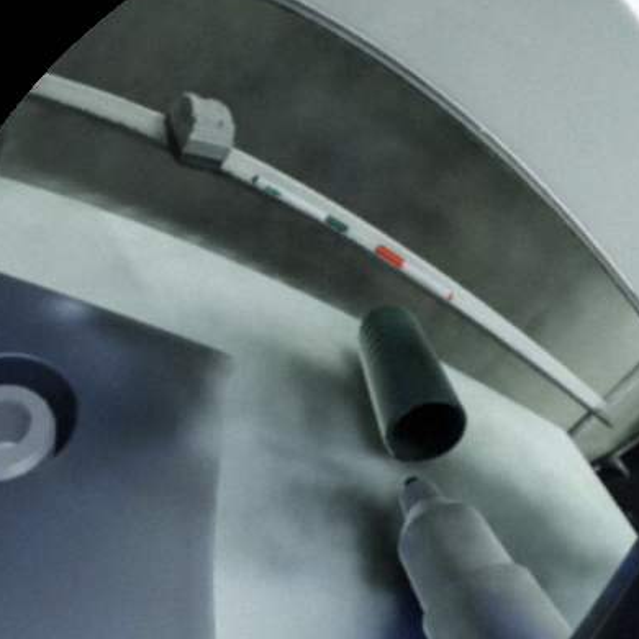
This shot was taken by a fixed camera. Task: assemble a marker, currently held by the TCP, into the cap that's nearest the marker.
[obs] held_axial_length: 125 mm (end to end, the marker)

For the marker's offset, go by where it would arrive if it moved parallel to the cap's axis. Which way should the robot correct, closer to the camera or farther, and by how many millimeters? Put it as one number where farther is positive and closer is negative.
-2.3 mm

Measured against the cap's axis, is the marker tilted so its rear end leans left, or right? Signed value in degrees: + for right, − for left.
6

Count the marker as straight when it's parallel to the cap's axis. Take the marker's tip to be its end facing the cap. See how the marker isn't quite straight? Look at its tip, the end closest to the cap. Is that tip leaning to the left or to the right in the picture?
Left

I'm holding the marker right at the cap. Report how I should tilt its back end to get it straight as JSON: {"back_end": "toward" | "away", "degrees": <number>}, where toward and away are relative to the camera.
{"back_end": "away", "degrees": 10}

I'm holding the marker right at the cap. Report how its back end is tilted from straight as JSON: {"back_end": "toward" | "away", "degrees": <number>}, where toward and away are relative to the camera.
{"back_end": "toward", "degrees": 10}
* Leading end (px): x=411, y=481
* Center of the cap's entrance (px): x=428, y=432
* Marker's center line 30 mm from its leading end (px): x=478, y=603

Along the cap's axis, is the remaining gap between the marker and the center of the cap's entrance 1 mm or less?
No
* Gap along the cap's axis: 8.2 mm
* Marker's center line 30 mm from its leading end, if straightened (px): x=463, y=625
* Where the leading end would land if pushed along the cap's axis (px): x=401, y=451
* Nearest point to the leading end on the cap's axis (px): x=440, y=461
